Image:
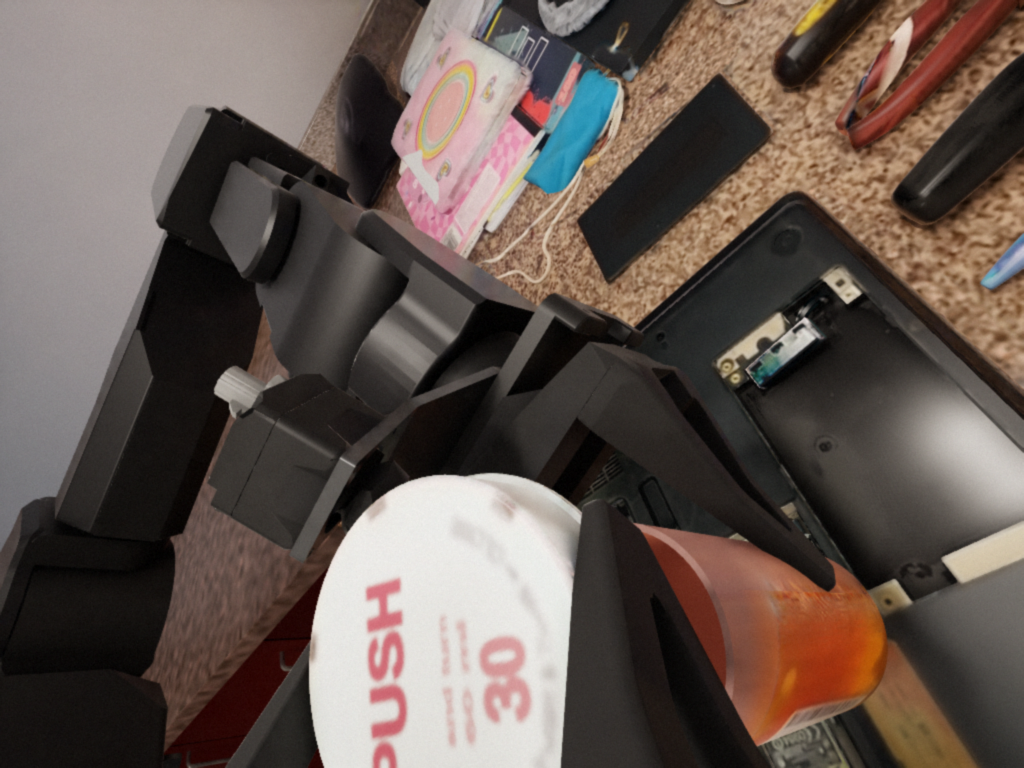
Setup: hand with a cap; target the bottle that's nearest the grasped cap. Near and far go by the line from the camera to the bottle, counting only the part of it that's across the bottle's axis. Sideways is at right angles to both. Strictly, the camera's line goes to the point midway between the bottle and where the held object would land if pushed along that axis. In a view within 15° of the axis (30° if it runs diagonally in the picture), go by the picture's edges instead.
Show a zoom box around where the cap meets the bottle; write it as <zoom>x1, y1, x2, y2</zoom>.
<zoom>190, 198, 760, 768</zoom>
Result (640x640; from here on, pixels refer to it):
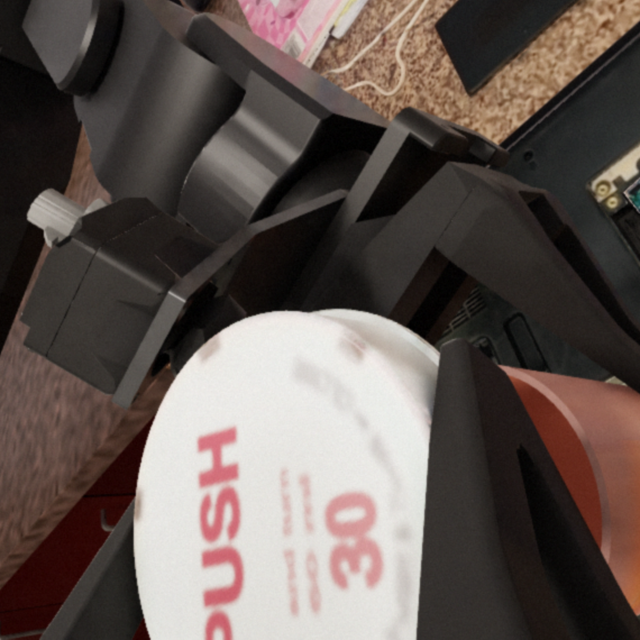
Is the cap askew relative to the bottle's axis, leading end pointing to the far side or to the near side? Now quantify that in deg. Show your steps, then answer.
If it were straight, the cap would be seen about 50° from end-on
It's seen about 38° from end-on
Its back end leans 50 - 38 = 12° to the near side, so its leading end points to the far side
So: far side, 12°
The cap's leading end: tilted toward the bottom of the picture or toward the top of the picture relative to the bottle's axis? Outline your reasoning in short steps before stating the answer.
Leading end at [329, 505]
10 mm back along its center line: [285, 516]
If it were straight, that would be at [275, 509]
The difference has a component of 8.0 px toward the bottom of the picture
At about 7.91 px/mm, that's 8.0 / 7.91 = 1.0 mm
Its back end leans asin(1.0 / 10) = 6° that way, so its leading end points toward the top of the picture
So: up
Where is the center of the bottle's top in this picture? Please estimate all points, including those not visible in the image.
[485, 497]
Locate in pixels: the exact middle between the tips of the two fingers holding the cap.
[320, 414]
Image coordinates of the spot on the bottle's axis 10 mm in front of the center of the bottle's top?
[451, 500]
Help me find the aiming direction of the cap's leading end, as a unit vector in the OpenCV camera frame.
[0.56, 0.23, 0.79]
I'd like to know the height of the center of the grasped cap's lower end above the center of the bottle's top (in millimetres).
38.3 mm
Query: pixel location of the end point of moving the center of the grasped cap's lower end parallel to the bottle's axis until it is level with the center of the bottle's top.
[483, 494]
